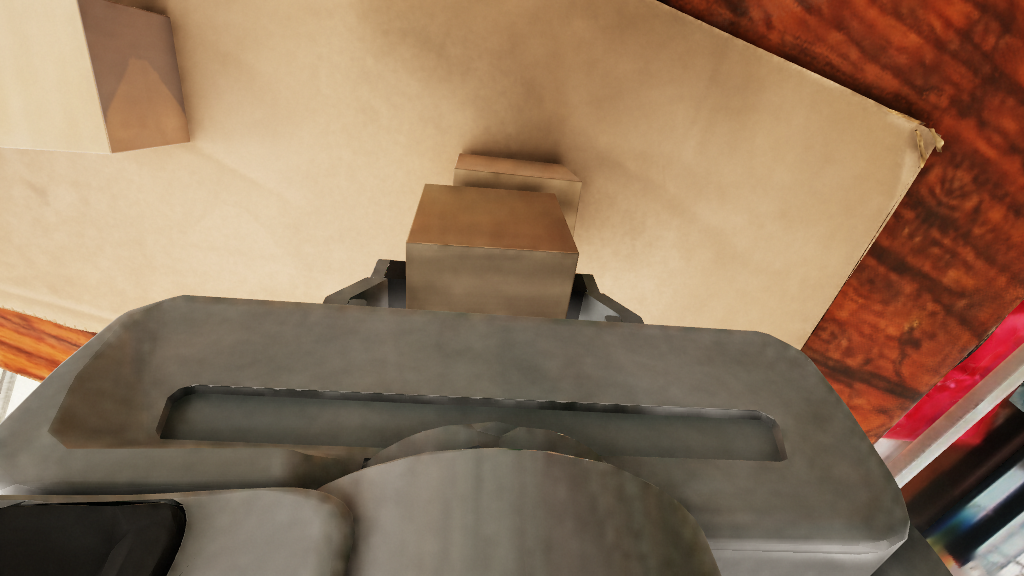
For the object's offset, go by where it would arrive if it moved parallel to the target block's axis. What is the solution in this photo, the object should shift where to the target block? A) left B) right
B
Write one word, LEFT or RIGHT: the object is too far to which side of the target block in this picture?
LEFT
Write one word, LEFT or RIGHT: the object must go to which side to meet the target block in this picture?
RIGHT
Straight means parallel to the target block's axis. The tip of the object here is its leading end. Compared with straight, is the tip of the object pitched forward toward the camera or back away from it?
The tip is pitched forward toward the camera.
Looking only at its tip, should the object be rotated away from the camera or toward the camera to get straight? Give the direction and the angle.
Away from the camera, 9°
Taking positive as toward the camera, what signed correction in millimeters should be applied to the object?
+3 mm
